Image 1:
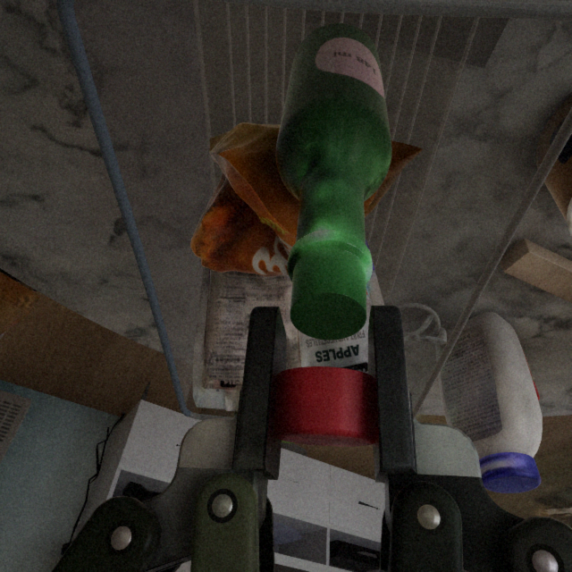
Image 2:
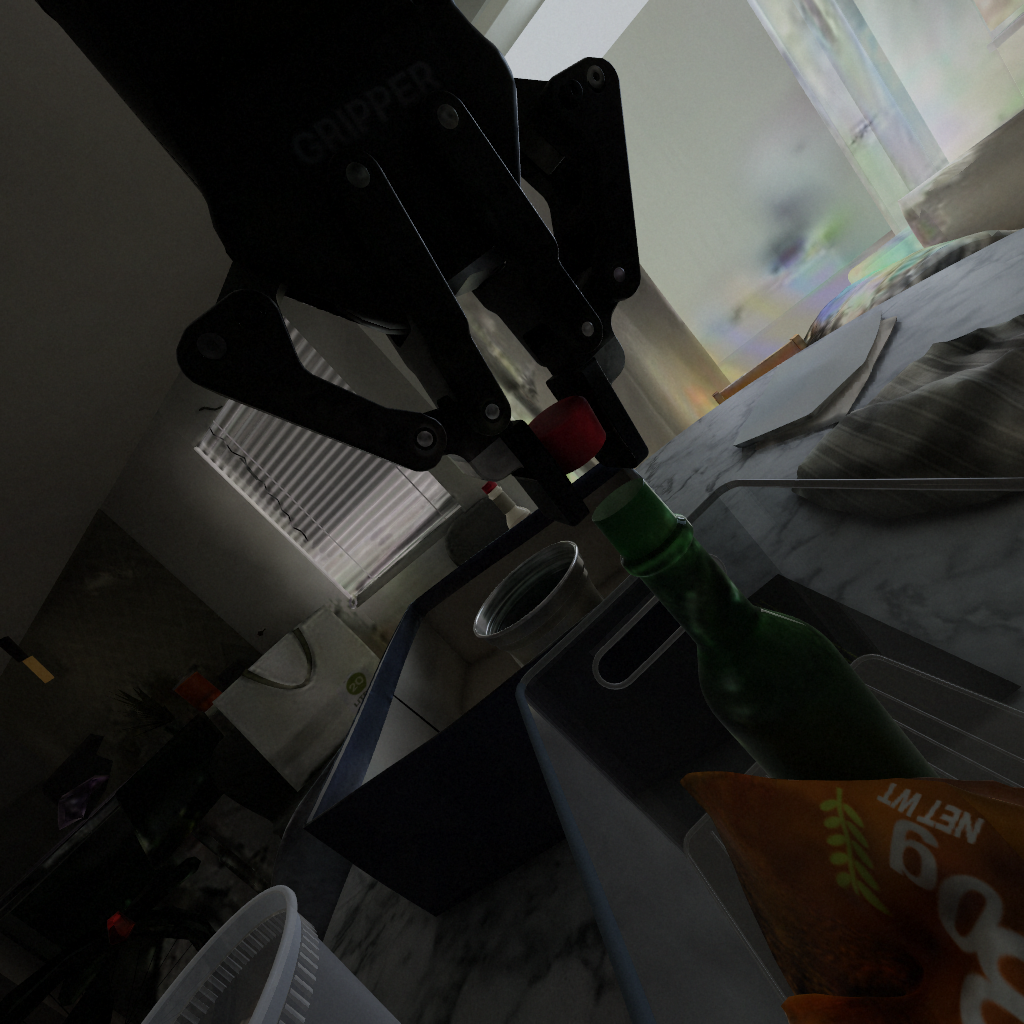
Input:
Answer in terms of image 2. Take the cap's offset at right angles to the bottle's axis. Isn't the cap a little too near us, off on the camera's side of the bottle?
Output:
No
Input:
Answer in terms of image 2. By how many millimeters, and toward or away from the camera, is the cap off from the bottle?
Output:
2 mm away from the camera.
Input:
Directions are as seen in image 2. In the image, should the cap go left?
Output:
No
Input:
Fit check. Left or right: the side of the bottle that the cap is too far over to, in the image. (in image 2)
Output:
Left
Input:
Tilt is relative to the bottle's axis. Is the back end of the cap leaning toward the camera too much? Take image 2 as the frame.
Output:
Yes
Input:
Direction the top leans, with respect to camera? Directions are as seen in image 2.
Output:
Toward the camera.
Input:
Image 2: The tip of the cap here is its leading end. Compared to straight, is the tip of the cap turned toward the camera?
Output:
No
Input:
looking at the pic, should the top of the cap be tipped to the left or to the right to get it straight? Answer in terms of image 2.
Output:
left
